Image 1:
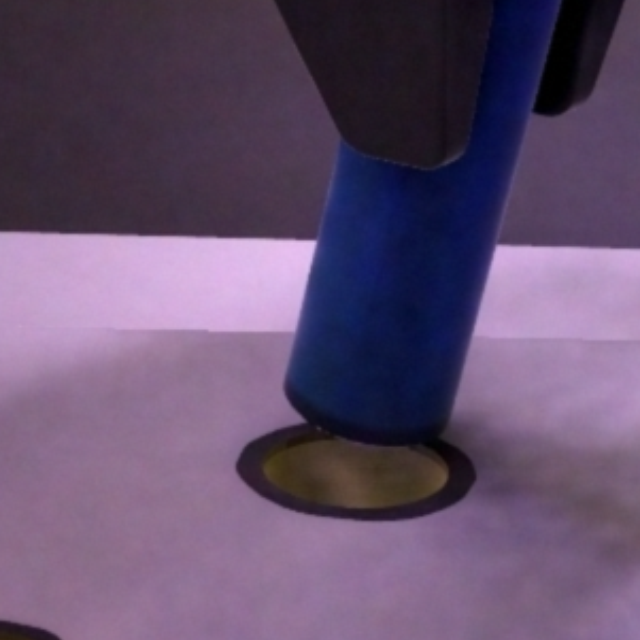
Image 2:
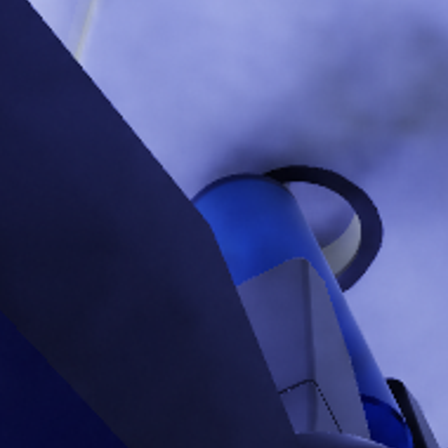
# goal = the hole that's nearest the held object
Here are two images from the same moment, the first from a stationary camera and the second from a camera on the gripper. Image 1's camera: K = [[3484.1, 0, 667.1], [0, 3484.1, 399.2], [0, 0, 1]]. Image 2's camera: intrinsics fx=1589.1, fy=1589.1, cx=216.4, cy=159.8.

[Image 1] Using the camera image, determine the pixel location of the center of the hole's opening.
(356, 468)

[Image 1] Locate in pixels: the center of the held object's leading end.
(366, 404)

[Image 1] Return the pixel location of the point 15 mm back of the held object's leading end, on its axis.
(400, 267)

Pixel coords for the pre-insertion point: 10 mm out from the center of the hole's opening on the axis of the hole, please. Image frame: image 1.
(361, 368)

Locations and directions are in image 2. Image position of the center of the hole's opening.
(295, 237)

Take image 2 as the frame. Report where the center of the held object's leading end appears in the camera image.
(239, 228)

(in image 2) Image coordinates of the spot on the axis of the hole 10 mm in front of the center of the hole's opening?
(299, 283)

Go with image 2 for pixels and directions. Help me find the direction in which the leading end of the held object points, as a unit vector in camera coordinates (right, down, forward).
[-0.18, -0.43, 0.88]

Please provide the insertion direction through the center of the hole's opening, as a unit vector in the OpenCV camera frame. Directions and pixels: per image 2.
[-0.01, -0.53, 0.85]

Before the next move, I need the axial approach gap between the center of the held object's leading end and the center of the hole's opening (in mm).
2.9

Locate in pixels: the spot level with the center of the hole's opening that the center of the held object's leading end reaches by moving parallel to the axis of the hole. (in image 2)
(239, 215)

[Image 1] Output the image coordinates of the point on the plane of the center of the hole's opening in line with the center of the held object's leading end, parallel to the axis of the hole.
(364, 432)

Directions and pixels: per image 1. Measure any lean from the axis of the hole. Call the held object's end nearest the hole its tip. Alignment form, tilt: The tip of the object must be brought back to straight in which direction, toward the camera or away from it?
The tip must be brought back 7° toward the camera.

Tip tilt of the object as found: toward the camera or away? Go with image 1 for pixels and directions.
As found, the tip is tilted 7° away from the camera.

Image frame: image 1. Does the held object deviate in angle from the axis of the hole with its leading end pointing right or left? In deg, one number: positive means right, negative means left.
-9

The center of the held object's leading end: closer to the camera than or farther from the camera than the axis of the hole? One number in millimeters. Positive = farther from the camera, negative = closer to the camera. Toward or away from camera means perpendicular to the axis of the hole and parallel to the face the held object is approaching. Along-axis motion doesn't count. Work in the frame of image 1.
8.1

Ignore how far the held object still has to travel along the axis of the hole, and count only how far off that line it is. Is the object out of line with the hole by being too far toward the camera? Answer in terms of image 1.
No
